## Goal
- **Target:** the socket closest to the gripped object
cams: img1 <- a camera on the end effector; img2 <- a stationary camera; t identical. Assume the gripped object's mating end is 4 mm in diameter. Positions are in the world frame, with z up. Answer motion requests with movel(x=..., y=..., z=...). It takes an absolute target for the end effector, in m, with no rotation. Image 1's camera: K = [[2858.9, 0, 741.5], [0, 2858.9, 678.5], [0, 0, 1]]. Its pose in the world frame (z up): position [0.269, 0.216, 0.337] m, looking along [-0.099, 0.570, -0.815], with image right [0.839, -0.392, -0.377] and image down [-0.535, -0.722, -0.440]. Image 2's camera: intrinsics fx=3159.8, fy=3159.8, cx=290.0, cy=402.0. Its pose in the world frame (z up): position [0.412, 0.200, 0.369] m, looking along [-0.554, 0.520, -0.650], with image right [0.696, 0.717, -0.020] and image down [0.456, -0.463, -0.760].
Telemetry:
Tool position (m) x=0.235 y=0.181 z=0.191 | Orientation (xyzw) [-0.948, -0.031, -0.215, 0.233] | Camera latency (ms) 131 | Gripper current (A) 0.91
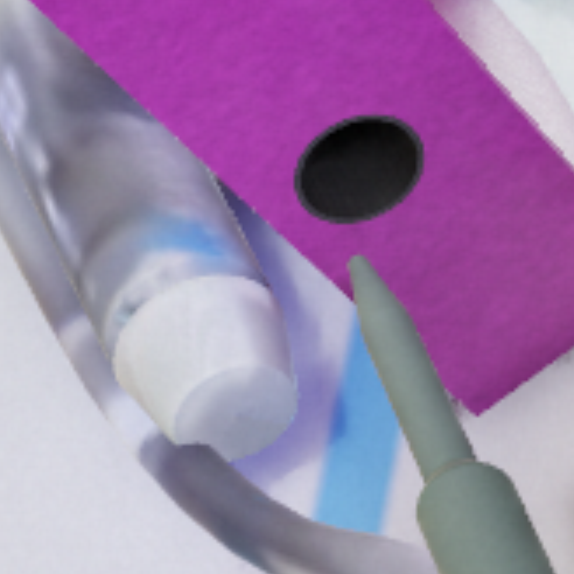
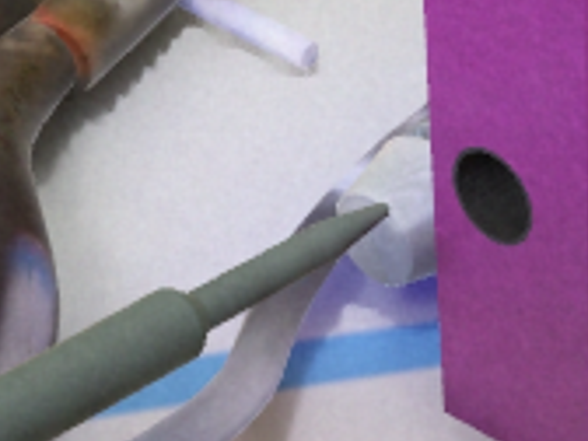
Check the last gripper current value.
0.91 A

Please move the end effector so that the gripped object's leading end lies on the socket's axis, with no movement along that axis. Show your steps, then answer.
Now at x=0.235 y=0.181 z=0.191
Move by x=0.003 y=0.000 z=-0.004
x: 0.235 + 0.003 = 0.238
y: 0.181 + 0.000 = 0.181
z: 0.191 - 0.004 = 0.187
So: movel(x=0.238, y=0.181, z=0.187)
